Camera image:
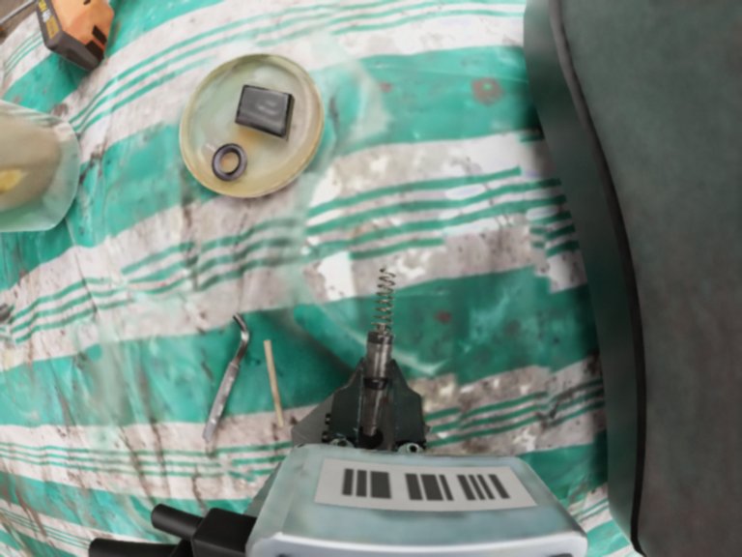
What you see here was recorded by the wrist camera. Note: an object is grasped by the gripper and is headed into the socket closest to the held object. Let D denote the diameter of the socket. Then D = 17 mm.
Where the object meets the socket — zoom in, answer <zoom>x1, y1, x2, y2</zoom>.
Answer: <zoom>310, 340, 430, 460</zoom>
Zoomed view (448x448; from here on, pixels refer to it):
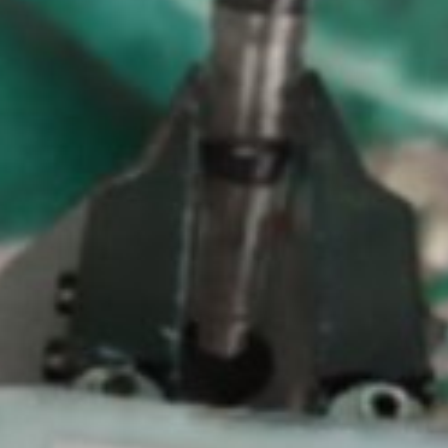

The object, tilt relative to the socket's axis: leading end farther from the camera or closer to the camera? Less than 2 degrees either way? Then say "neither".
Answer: closer

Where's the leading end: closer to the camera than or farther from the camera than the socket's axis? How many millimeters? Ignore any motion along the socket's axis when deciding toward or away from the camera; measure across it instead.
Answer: 0 mm

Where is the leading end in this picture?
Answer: (221, 345)

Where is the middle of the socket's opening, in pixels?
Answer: (216, 360)

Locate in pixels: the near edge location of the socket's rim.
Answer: (209, 404)

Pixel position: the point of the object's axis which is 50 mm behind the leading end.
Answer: (260, 15)

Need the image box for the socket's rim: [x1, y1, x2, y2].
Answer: [158, 317, 274, 405]

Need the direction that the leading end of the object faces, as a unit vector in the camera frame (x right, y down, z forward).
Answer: [-0.11, 0.99, 0.03]

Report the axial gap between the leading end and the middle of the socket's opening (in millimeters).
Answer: 3 mm

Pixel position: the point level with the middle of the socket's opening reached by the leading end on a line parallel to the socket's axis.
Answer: (218, 359)

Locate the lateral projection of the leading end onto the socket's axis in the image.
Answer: (218, 346)

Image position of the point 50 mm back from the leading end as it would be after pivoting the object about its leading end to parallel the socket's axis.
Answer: (259, 82)
